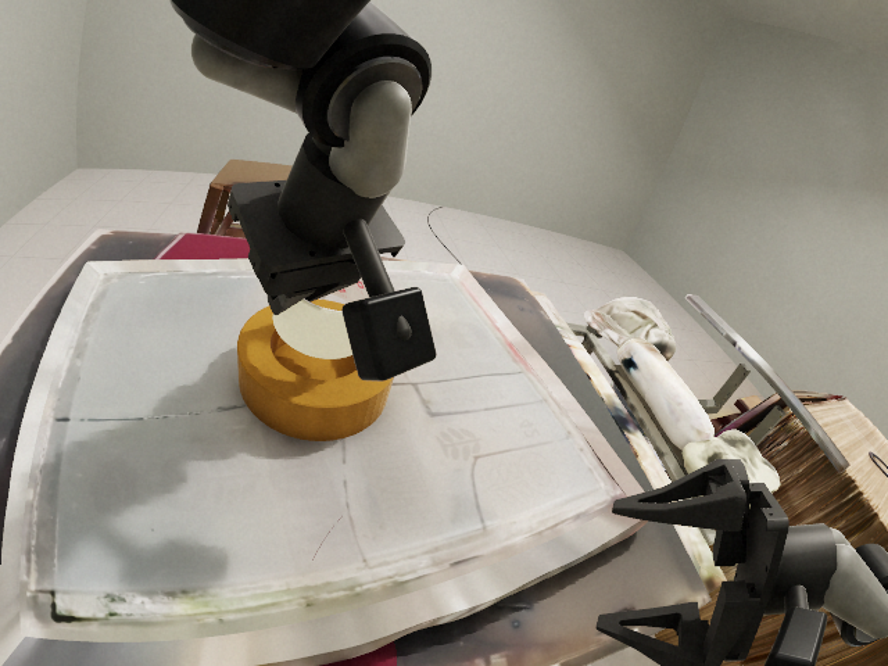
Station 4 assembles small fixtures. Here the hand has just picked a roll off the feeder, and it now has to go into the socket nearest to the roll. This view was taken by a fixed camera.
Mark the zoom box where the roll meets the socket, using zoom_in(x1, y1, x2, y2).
zoom_in(220, 280, 380, 440)
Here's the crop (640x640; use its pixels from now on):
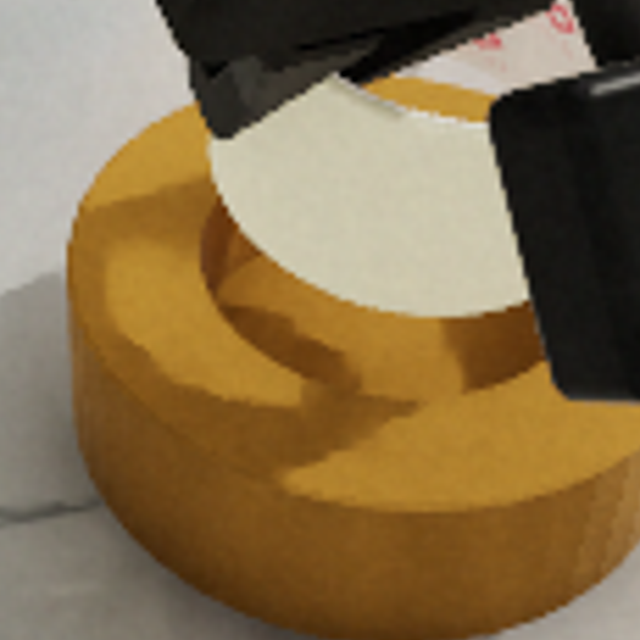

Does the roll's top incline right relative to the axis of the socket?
Yes

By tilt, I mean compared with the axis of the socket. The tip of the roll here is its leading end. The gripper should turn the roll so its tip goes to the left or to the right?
So the tip goes to the right.

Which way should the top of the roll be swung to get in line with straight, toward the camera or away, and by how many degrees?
Away from the camera, 5.9°

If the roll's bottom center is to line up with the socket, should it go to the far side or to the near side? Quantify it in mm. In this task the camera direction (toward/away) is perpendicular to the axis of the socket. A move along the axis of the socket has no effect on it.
0.1 mm to the near side

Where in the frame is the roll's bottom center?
[406, 163]

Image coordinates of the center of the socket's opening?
[393, 258]

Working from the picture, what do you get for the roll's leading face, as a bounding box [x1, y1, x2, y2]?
[209, 33, 598, 317]

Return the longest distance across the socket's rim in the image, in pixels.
387

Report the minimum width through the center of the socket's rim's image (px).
254

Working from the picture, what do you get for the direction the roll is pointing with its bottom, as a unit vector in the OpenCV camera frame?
[-0.39, 0.69, 0.61]

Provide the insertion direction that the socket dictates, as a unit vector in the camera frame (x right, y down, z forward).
[-0.29, 0.77, 0.56]

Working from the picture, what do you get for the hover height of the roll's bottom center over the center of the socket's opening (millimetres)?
26.2

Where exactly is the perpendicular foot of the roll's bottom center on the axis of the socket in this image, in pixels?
[406, 164]

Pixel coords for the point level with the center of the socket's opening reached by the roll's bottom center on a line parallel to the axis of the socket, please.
[393, 258]
